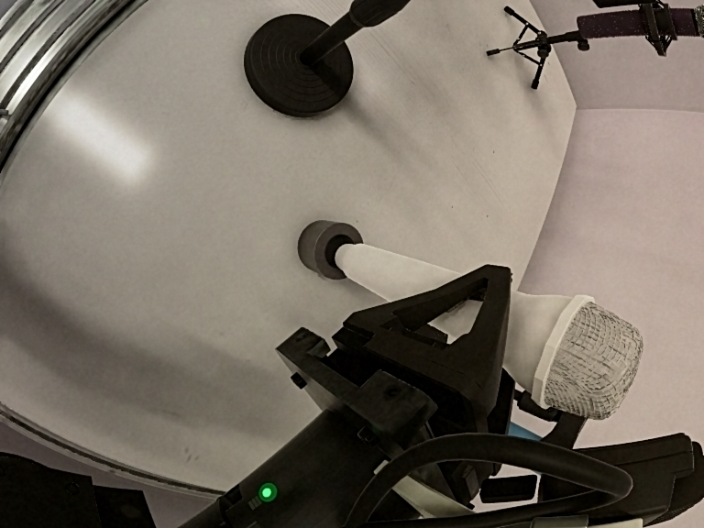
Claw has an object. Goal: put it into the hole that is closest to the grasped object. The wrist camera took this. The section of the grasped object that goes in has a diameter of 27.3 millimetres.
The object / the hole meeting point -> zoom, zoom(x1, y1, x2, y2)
zoom(310, 170, 440, 300)
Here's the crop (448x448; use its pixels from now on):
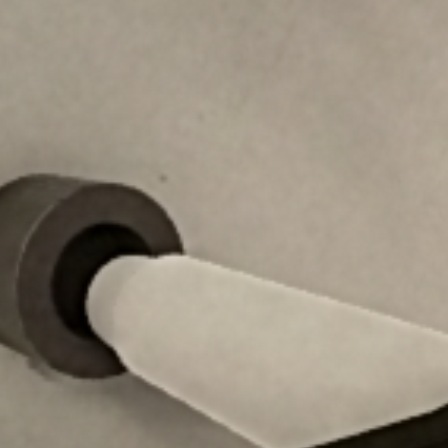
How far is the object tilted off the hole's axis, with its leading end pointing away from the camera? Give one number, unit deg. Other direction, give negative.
+4
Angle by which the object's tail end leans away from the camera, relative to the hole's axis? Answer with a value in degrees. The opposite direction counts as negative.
-4
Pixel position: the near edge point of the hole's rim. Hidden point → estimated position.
(54, 267)
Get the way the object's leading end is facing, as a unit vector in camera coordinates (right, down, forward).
[-0.47, -0.21, 0.86]
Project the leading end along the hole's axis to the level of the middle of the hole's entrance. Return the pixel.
(119, 297)
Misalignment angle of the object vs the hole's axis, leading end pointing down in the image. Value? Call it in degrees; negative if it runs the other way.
-3
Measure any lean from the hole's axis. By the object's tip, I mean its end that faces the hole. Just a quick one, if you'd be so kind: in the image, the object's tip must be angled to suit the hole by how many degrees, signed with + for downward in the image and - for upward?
+3°
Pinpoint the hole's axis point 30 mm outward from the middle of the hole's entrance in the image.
(169, 301)
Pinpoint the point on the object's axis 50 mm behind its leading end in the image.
(229, 344)
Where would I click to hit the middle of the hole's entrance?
(105, 282)
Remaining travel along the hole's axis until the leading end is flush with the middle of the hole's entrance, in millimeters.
4 mm
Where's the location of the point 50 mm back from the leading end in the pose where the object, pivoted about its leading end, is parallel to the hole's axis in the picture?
(243, 337)
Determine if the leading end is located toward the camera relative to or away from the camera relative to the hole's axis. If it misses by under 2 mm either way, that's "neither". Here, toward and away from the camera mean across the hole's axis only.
away
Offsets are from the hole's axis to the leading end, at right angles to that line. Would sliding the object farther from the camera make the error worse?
Yes
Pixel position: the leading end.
(126, 300)
